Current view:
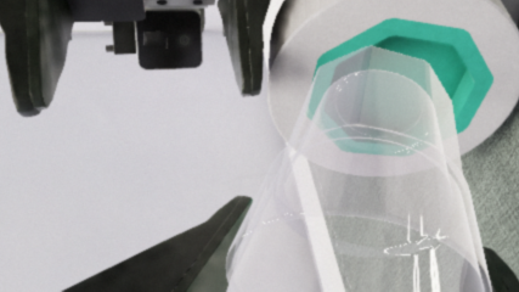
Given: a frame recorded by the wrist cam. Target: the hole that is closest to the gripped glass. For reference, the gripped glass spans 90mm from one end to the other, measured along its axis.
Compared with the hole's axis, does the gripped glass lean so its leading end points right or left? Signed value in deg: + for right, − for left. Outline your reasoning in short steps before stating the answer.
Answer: Leading end at [378, 104]
50 mm back along its center line: [368, 192]
If it were straight, that would be at [396, 196]
The difference has a component of 26.7 px left
At about 2.64 px/mm, that's 26.7 / 2.64 = 10.1 mm
Its back end leans asin(10.1 / 50) = 12° that way, so its leading end points right
Answer: 12
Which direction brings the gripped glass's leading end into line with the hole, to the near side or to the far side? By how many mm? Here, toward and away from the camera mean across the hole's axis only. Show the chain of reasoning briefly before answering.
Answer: Leading end at [378, 104], hole at [399, 96]
Gap along the axis ≈ 6.8 mm
Pushed straight in, it lands at [376, 94]
Its miss has a component of 6.7 px to the near side
Scale that way ≈ 1.51 px/mm
Offset = 6.7 / 1.51 = 4.4 mm
Answer: Far side, 4.4 mm
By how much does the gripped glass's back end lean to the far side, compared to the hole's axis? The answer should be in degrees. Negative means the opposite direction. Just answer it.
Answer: -5
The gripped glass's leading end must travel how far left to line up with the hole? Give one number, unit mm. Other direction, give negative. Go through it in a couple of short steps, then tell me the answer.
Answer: Leading end at [378, 104], hole at [399, 96]
Gap along the axis ≈ 6.8 mm
Pushed straight in, it lands at [376, 94]
Its miss has a component of 21.8 px left
Scale that way ≈ 2.12 px/mm
Offset = 21.8 / 2.12 = 10.3 mm
Answer: -10.3
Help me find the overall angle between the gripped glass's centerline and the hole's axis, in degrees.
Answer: 13°
